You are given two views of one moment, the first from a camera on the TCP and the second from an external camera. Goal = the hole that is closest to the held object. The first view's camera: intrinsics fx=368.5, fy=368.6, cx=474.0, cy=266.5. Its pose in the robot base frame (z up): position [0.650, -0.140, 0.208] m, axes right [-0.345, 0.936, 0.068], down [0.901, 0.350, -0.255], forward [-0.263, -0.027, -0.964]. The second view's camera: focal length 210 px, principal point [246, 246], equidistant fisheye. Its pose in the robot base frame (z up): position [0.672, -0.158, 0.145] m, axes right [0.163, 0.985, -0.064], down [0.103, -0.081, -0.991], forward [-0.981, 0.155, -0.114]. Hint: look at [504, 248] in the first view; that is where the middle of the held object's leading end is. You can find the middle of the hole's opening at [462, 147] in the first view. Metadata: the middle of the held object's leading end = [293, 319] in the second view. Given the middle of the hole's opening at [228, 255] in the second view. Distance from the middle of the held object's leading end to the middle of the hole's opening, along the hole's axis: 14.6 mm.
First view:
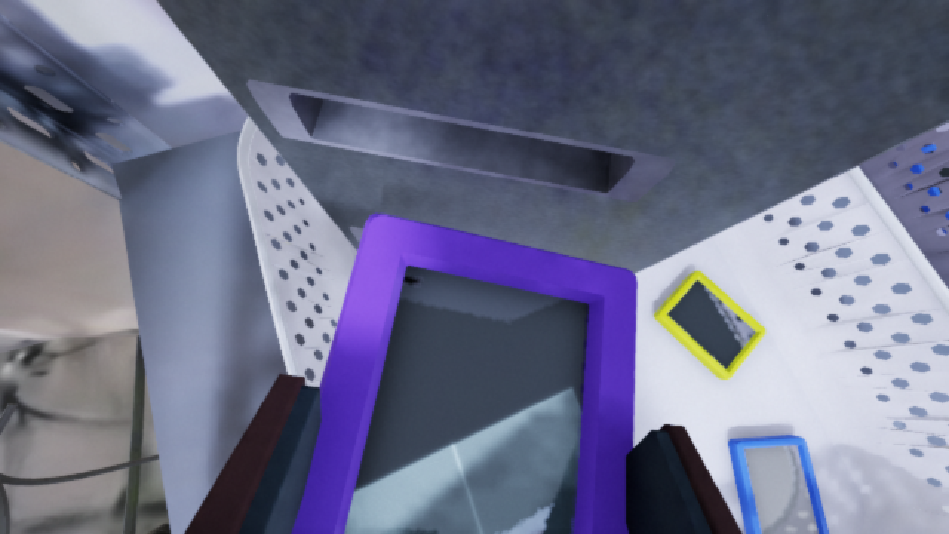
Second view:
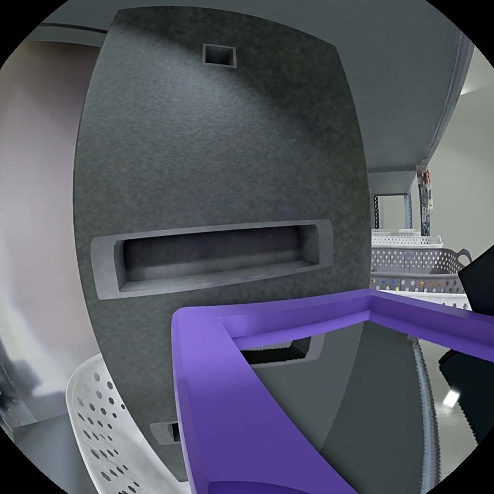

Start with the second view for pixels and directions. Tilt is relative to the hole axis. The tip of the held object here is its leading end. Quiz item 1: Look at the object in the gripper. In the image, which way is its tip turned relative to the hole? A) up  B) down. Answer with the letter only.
B

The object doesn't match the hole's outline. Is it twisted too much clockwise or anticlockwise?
clockwise

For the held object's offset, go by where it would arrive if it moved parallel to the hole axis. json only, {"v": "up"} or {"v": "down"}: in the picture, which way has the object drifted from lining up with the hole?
{"v": "down"}

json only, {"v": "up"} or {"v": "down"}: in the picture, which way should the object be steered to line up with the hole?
{"v": "up"}

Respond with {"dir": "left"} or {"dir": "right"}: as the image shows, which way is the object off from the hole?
{"dir": "right"}

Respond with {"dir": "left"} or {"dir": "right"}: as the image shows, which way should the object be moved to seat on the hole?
{"dir": "left"}

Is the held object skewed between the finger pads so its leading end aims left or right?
Right

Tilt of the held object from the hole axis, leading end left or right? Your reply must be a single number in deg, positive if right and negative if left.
0

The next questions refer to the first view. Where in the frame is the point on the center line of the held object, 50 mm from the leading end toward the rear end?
[474, 454]

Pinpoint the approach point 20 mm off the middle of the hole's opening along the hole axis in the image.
[445, 231]

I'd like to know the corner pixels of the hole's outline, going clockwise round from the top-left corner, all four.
[283, 91], [640, 158], [607, 193], [311, 139]

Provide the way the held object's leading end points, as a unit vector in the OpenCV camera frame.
[0.16, -0.94, 0.31]

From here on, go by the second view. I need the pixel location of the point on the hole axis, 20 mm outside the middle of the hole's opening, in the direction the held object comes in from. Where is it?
[251, 265]

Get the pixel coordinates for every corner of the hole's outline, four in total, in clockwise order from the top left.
[111, 241], [318, 224], [319, 264], [119, 292]

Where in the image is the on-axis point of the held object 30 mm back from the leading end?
[368, 363]

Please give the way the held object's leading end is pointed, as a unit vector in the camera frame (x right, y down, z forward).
[-0.34, -0.03, 0.94]

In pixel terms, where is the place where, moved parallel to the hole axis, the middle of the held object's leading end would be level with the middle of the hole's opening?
[271, 304]

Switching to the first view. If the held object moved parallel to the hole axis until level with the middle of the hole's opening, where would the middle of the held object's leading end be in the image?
[511, 198]

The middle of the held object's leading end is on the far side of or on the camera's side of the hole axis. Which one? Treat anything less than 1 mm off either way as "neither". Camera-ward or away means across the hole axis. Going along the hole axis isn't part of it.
Far side

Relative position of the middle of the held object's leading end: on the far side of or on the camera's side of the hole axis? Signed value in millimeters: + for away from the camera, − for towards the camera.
+20.3
